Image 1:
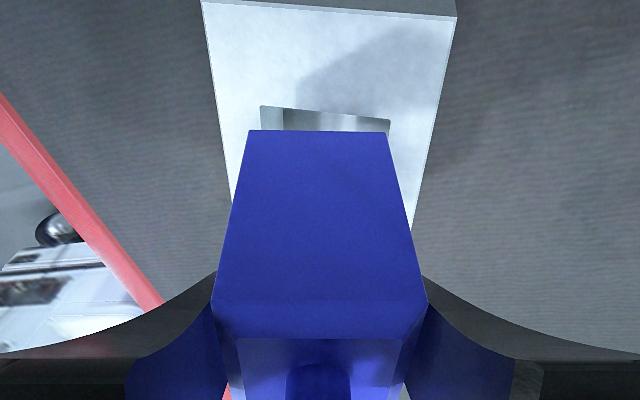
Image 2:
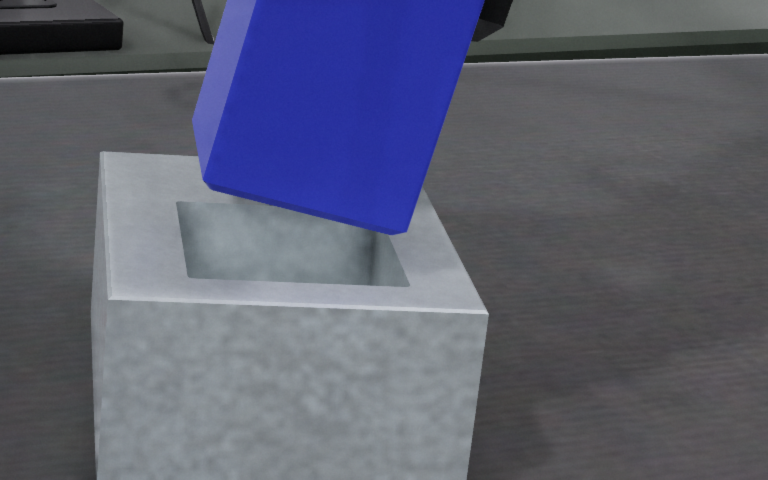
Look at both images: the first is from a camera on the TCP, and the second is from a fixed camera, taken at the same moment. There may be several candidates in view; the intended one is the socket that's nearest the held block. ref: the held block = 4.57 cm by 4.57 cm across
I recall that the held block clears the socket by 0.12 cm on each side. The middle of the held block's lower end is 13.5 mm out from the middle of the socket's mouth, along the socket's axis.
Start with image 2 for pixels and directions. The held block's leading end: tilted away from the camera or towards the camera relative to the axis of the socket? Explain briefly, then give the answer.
If it were straight, the held block would be seen about 71° from end-on
It's seen about 74° from end-on
Its rear end leans 74 - 71 = 3° away from the camera, so its leading end points towards the camera
Answer: Towards
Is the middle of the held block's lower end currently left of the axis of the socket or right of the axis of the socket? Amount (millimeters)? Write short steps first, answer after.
Leading end at (293, 182), socket at (288, 242)
Gap along the axis ≈ 13.5 mm
Pushed straight in, it lands at (287, 238)
Its miss has a component of 1.0 px left
Scale that way ≈ 4.45 px/mm
Offset = 1.0 / 4.45 = 0.2 mm
Answer: Left, 0.2 mm
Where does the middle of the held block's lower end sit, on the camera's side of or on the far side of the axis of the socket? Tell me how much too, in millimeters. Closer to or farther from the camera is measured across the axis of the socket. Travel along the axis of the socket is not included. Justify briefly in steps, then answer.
Image 2: leading end at (293, 182), socket at (288, 242)
Image 1: leading end at (316, 182), socket at (322, 166)
Let g be the gap along the axis, d the offset away from image 2's camera, and s the offset to the right in image 2
s ≈ -0.2 mm
In image 2 it looks 13.5 mm out along the axis: 0.94 g + 0.35 d = 13.5
In image 1 it looks 6.2 mm out along the axis: 0.61 g - 0.79 d - 0.07 s = 6.2
Solving: g = 13.4 mm, d = 2.5 mm
Answer: Far side, 2.5 mm
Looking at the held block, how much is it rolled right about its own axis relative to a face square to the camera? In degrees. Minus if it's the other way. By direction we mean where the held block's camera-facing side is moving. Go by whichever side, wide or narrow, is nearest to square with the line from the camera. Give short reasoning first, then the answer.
Across its leading end, its midline runs from (196, 157) to (387, 206)
Square to the camera, that would run from (197, 151) to (388, 211)
So it's rolled about 11° right
Answer: 11
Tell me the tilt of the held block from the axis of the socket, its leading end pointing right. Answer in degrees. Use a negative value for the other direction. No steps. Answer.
-12
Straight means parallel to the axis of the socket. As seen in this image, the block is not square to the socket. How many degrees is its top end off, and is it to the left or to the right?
12 degrees, to the right
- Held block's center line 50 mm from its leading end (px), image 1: (317, 292)
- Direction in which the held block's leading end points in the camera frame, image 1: [-0.01, -0.65, 0.76]
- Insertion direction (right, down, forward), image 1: [0.19, -0.64, 0.75]
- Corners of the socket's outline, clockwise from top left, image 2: (175, 201), (377, 210), (411, 287), (187, 278)
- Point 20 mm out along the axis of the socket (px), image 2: (296, 158)
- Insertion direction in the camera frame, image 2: [-0.11, 0.93, 0.34]
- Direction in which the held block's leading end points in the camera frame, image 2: [-0.30, 0.91, 0.29]
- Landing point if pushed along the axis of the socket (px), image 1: (322, 161)
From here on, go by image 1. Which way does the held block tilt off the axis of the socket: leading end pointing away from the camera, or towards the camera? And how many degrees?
Away, 3 deg
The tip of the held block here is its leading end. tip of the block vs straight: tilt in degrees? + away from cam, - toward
+3°
